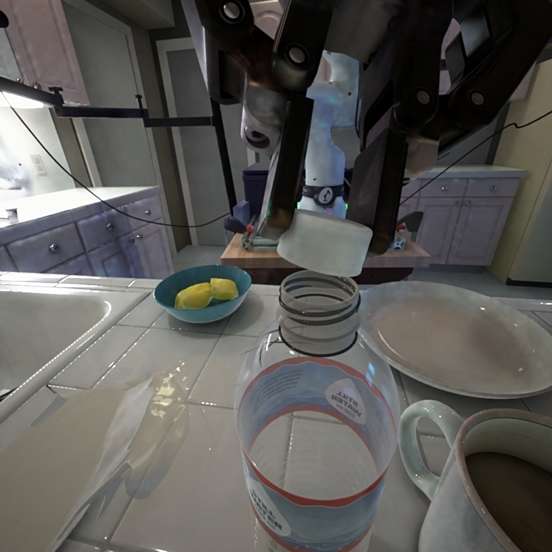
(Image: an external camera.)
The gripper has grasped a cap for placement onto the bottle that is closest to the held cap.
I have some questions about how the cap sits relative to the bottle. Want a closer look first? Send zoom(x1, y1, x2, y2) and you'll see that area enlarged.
zoom(240, 170, 410, 340)
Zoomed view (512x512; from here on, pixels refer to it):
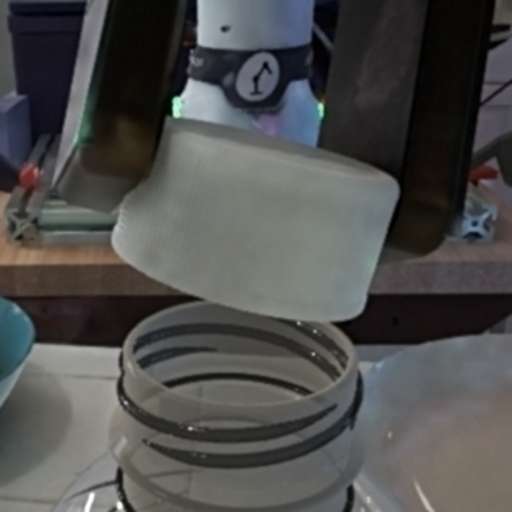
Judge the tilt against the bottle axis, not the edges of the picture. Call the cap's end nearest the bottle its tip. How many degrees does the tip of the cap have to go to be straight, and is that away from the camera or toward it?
8°, away from the camera
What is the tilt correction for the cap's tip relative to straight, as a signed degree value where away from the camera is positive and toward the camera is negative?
+8°
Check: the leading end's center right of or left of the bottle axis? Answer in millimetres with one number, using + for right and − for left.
-1
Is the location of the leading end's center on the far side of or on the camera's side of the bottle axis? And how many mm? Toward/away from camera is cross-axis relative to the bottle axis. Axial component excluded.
2 mm to the far side
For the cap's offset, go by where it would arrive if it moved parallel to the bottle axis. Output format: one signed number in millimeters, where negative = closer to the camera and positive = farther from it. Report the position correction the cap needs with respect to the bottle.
-2
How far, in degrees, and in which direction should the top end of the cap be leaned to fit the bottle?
13° to the left
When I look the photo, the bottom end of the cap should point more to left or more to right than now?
right
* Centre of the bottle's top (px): (238, 345)
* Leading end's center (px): (235, 271)
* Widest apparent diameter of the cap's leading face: 259 px
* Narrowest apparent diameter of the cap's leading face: 65 px
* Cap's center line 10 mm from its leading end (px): (263, 175)
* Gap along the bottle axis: 8 mm
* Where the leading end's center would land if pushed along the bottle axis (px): (232, 338)
